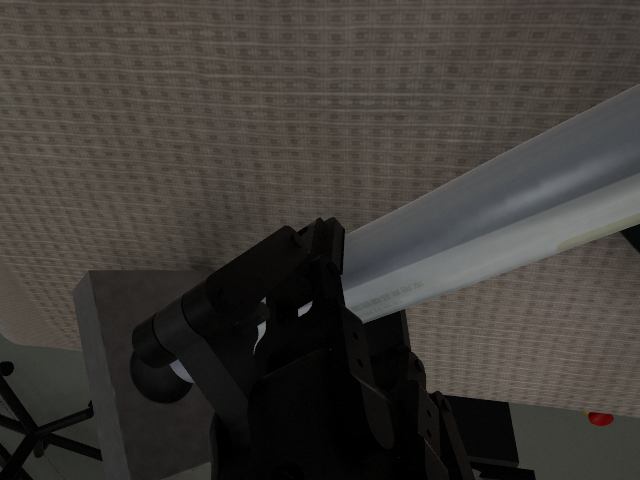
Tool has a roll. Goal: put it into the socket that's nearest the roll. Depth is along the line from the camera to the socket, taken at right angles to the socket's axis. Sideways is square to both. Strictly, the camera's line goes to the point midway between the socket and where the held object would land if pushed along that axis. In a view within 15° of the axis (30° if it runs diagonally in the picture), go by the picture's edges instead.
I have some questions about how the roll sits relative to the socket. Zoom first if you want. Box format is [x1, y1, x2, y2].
[80, 300, 230, 450]
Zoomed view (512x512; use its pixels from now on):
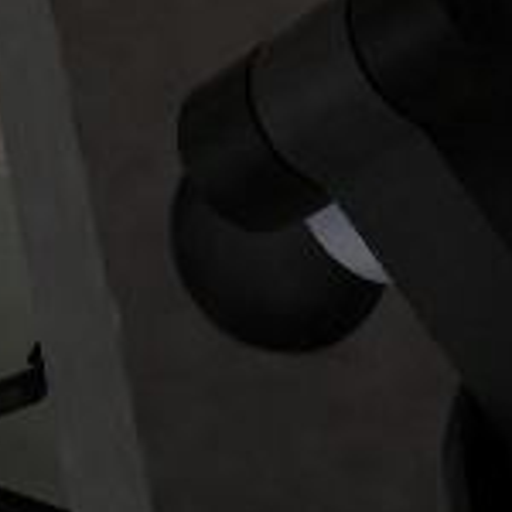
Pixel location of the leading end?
(386, 167)
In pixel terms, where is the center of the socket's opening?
(286, 233)
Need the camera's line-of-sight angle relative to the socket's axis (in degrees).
33°
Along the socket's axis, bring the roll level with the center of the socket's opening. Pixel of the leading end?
(334, 209)
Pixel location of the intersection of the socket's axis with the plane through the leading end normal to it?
(338, 191)
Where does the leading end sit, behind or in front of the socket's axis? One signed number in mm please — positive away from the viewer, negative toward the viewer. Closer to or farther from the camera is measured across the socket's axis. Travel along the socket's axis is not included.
9.9
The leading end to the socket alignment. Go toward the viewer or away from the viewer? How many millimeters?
toward, 9.9 mm
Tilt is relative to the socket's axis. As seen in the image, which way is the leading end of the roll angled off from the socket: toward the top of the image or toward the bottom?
top
